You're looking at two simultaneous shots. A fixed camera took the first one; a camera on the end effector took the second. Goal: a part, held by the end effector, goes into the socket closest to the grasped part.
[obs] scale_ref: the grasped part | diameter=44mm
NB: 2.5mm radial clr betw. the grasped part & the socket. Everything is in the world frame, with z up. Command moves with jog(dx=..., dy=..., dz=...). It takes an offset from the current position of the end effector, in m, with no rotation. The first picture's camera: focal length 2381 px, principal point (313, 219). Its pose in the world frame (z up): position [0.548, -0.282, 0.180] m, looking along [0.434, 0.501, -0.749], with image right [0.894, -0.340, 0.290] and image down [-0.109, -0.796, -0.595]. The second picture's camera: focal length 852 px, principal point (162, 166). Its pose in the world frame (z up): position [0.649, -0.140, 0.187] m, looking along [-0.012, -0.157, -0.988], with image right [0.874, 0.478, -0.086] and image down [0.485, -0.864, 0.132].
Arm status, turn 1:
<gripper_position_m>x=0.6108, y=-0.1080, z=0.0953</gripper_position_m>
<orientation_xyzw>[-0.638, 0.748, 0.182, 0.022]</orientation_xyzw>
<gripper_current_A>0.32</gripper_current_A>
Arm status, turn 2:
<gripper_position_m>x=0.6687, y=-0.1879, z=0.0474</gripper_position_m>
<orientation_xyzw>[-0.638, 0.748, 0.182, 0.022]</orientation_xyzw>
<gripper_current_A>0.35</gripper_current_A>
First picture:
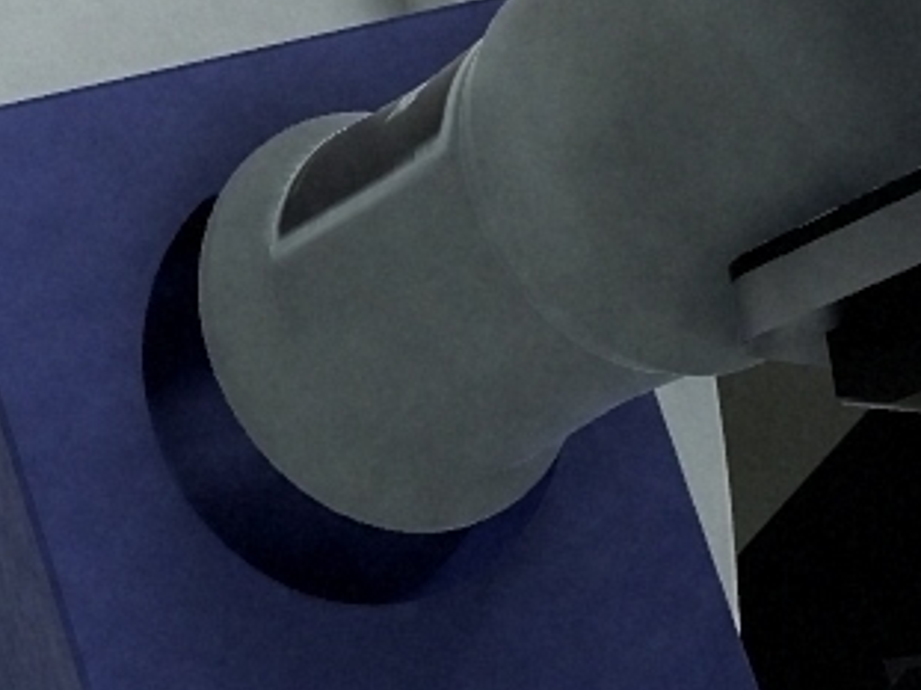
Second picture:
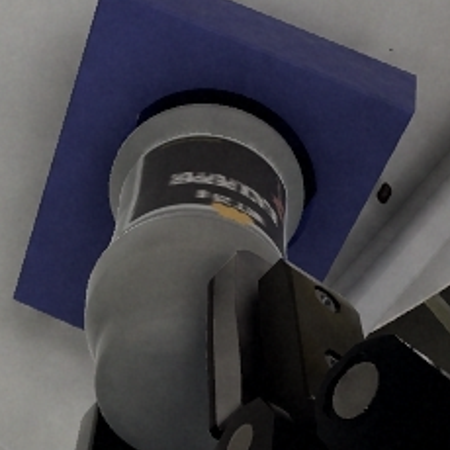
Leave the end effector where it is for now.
jog(dx=0.0000, dy=0.0000, dz=0.0000)
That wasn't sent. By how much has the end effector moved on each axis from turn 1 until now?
x=0.0579, y=-0.0799, z=-0.0479
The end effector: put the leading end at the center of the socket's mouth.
jog(dx=0.0011, dy=0.0007, dz=-0.0101)
